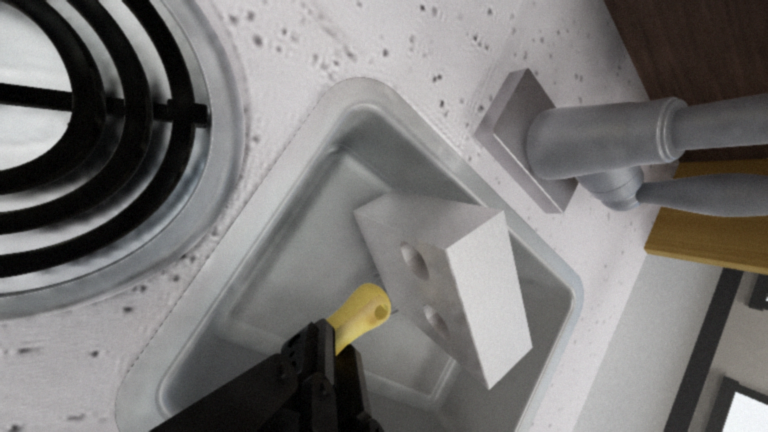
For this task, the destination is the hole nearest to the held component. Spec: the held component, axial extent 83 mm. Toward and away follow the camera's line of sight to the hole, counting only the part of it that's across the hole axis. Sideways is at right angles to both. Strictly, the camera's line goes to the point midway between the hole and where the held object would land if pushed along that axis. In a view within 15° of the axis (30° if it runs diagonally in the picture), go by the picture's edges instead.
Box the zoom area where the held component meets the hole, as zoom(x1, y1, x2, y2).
zoom(320, 190, 480, 350)
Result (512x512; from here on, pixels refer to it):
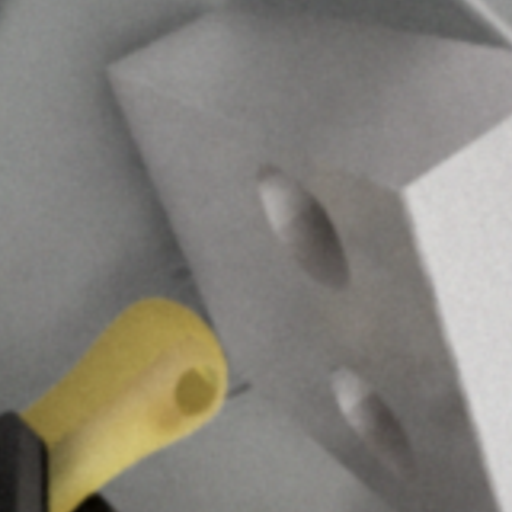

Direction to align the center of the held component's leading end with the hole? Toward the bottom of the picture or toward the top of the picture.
Up

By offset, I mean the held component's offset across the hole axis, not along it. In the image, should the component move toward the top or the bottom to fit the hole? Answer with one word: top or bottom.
top

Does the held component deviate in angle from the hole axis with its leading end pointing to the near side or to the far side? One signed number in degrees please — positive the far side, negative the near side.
-5

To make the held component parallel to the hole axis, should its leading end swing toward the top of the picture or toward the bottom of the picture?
Down

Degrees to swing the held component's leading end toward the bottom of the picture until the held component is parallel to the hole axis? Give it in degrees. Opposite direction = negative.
+5

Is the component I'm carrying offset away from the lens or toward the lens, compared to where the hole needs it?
It's offset away from the lens.

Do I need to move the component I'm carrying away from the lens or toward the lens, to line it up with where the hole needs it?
I need to move it toward the lens.
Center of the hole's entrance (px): (301, 227)
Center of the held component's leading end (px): (208, 328)
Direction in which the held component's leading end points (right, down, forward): [0.77, -0.56, 0.30]
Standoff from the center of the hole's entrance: 19.6 mm
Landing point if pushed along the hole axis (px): (297, 267)
